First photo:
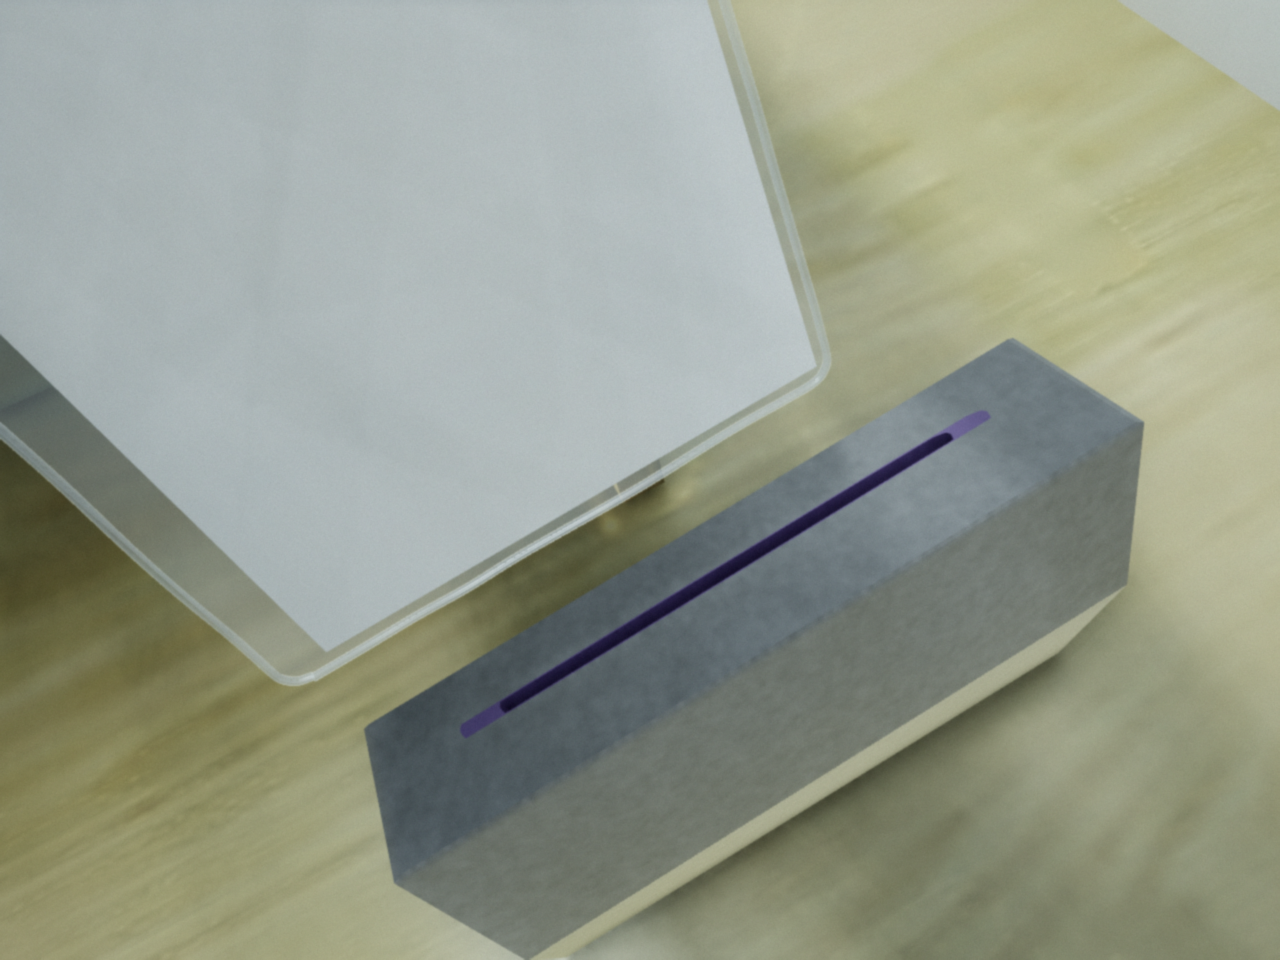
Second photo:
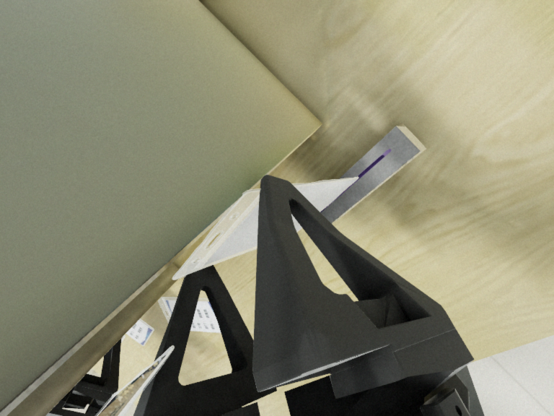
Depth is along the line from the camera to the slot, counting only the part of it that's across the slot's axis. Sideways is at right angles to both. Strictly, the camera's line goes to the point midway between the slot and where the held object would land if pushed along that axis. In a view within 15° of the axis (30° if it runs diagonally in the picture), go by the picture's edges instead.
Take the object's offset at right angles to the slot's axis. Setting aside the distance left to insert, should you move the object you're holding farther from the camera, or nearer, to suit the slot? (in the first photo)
Farther
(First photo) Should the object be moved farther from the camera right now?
Yes
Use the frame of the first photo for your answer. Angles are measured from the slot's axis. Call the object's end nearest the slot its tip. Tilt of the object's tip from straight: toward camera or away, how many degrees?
Toward, 6°
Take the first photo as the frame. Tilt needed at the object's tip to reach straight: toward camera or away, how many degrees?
Away, 6°
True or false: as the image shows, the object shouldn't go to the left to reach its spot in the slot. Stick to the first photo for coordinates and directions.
True
